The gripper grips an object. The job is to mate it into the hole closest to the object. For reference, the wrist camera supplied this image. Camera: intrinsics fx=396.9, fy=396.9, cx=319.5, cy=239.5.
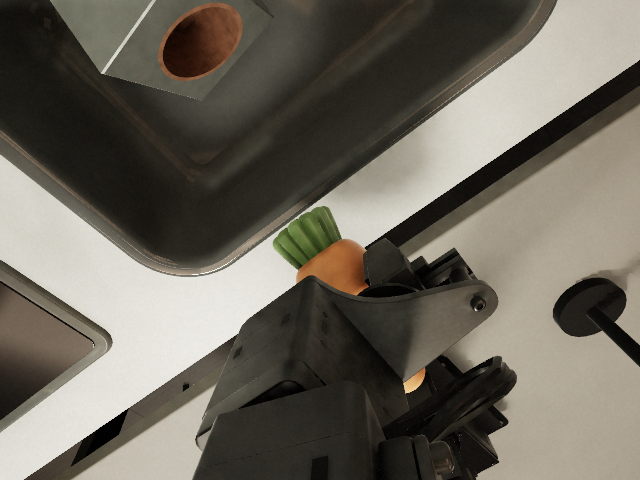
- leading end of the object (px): [294, 219]
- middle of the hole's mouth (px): [202, 45]
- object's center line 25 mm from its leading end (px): [326, 263]
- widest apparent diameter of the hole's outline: 86 px
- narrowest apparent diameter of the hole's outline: 57 px
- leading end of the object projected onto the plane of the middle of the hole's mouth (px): [197, 85]

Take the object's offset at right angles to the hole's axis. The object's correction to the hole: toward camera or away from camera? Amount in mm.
Toward camera, 21 mm.

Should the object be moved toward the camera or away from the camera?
toward the camera

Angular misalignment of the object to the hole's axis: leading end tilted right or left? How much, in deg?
0.4° right

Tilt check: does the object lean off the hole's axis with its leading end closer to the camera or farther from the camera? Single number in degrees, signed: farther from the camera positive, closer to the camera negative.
0.3

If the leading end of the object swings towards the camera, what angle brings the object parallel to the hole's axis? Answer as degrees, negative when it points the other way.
0.3
